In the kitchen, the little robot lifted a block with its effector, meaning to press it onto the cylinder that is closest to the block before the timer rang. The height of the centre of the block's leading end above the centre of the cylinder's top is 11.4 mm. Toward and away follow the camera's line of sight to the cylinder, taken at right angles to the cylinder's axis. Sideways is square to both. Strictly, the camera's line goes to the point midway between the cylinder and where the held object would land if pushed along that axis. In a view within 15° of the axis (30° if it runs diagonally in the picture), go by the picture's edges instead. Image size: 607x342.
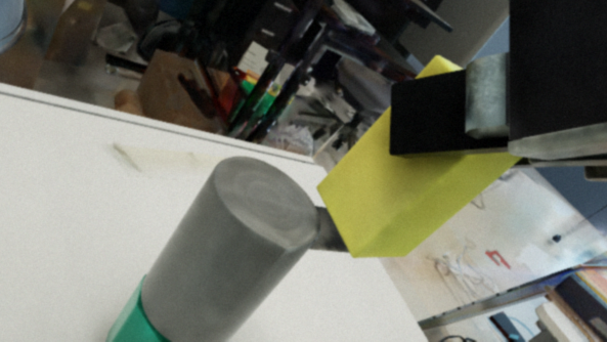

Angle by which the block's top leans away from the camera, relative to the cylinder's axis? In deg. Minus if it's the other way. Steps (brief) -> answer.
Leading end at (360, 222)
30 mm back along its center line: (418, 166)
If it were straight, that would be at (414, 161)
The difference has a component of 1.5 px nearer to the camera
At about 0.98 px/mm, that's 1.5 / 0.98 = 1.5 mm
Its top leans asin(1.5 / 30) = 3° that way, so its leading end points further from the camera
So: -3

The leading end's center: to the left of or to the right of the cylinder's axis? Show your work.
Leading end at (360, 222), cylinder at (269, 199)
Gap along the axis ≈ 11.4 mm
Pushed straight on, it lands at (341, 243)
Its miss has a component of 83.6 px to the right
Scale that way ≈ 2.81 px/mm
Offset = 83.6 / 2.81 = 29.8 mm
So: right

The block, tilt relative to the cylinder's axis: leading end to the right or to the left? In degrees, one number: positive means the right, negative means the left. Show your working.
Leading end at (360, 222)
30 mm back along its center line: (418, 166)
If it were straight, that would be at (414, 161)
The difference has a component of 5.7 px to the right
At about 3.12 px/mm, that's 5.7 / 3.12 = 1.8 mm
Its top leans asin(1.8 / 30) = 3° that way, so its leading end points to the left
So: -3

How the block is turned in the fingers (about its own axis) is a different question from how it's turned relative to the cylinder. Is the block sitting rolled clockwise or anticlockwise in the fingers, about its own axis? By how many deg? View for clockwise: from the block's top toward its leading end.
clockwise, 1 degree

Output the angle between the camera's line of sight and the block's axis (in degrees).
60 degrees

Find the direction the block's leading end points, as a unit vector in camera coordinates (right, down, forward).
[-0.58, 0.67, 0.46]

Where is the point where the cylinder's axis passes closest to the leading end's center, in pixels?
(286, 177)
